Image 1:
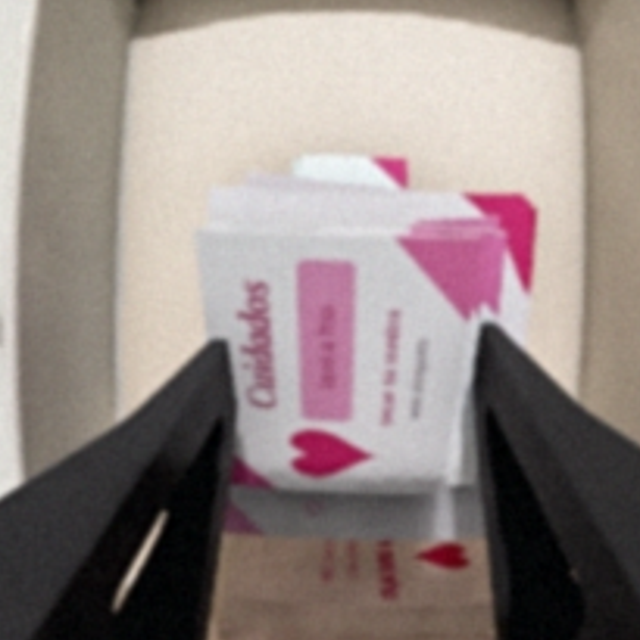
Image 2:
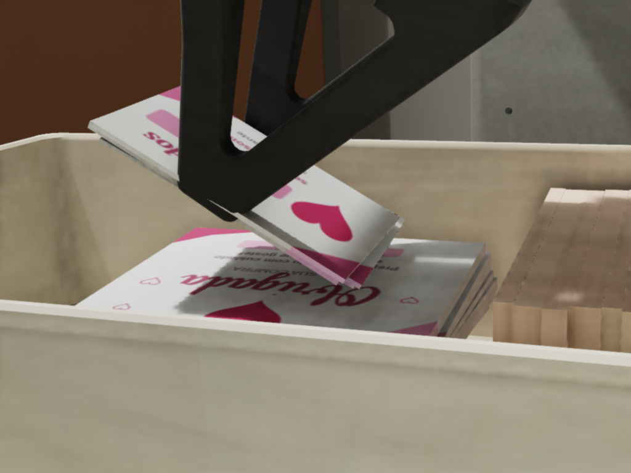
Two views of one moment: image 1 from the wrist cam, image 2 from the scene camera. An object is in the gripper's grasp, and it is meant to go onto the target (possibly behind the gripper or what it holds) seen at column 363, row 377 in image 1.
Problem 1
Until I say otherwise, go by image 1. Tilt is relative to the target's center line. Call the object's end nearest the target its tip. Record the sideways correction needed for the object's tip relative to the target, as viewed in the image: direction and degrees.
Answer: Left, 2°
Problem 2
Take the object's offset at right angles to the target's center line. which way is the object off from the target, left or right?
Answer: right
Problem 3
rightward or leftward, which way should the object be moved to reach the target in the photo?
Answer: leftward
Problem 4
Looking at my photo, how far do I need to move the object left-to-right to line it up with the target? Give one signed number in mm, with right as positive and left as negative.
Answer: -1 mm
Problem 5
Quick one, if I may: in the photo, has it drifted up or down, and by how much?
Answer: Up, 6 mm
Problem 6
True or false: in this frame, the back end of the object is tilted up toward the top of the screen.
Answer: False
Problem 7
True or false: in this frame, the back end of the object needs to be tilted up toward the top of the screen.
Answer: True
